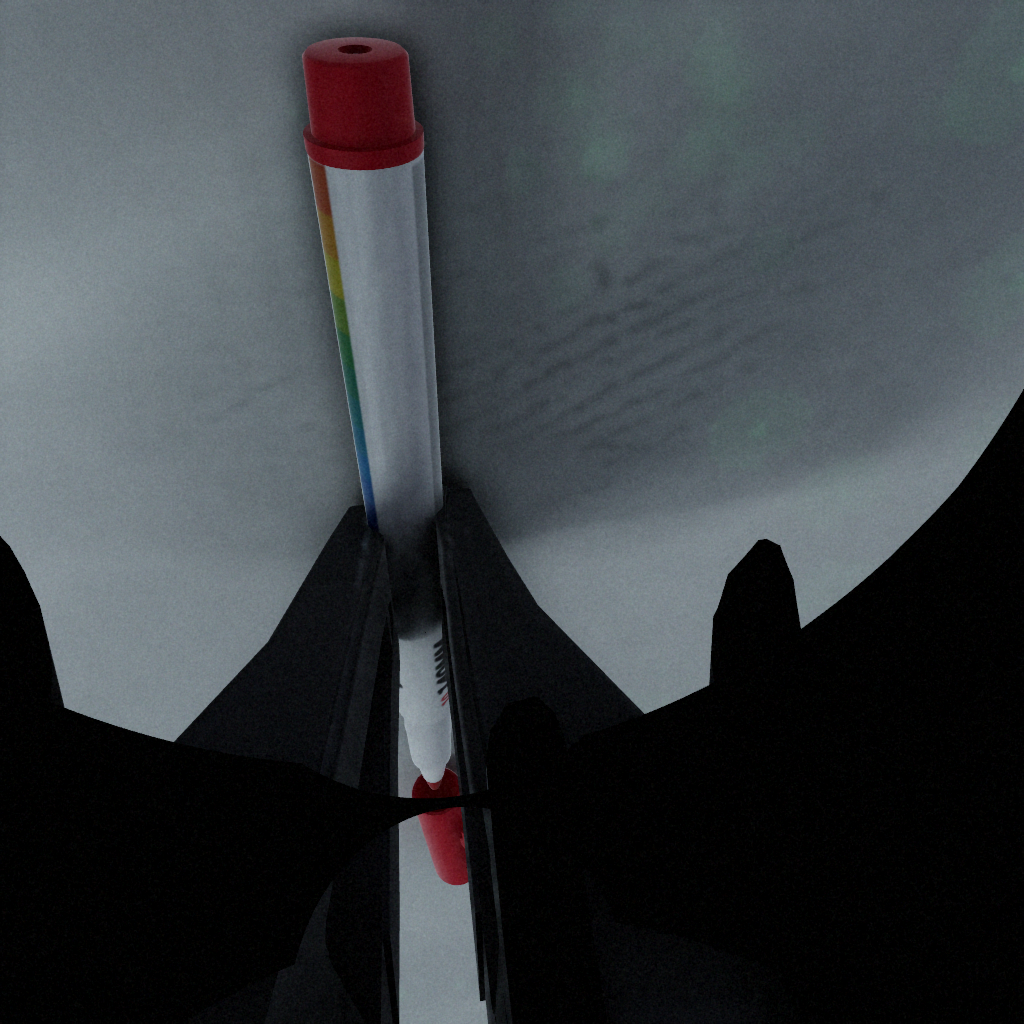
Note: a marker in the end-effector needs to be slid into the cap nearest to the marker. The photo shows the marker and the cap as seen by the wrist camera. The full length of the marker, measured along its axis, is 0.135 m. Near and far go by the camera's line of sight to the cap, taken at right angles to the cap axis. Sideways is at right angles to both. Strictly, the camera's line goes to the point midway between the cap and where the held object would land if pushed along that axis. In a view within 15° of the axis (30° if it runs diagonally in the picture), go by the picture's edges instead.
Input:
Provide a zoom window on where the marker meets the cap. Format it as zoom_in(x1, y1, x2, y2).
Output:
zoom_in(360, 690, 510, 840)
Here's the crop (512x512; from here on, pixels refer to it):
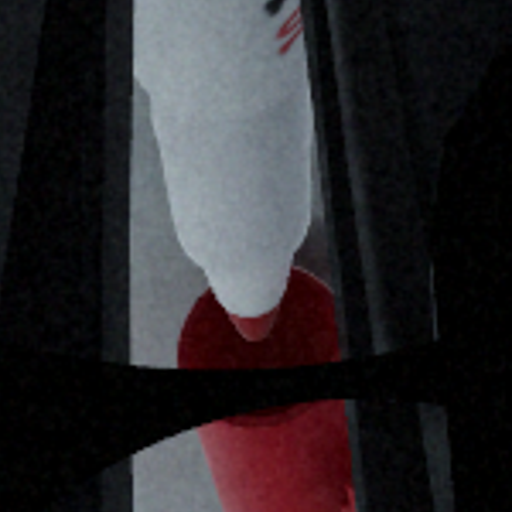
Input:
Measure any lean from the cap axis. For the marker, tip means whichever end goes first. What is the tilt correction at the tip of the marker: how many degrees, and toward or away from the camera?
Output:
2° toward the camera
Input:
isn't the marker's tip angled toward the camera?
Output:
no
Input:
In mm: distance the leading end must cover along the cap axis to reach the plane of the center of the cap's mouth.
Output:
2.6 mm
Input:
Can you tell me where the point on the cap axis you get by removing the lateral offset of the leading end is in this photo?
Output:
(255, 324)
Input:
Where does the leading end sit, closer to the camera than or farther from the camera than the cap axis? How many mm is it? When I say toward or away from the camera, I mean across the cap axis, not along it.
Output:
0.4 mm closer
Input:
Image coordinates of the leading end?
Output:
(255, 330)
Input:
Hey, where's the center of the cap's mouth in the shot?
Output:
(261, 343)
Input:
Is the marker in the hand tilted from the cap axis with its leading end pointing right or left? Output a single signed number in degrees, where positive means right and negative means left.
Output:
-5
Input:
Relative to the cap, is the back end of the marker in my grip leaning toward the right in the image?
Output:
Yes
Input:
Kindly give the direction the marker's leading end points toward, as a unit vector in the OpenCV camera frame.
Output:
[-0.03, 0.71, 0.71]
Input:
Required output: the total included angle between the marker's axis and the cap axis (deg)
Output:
5
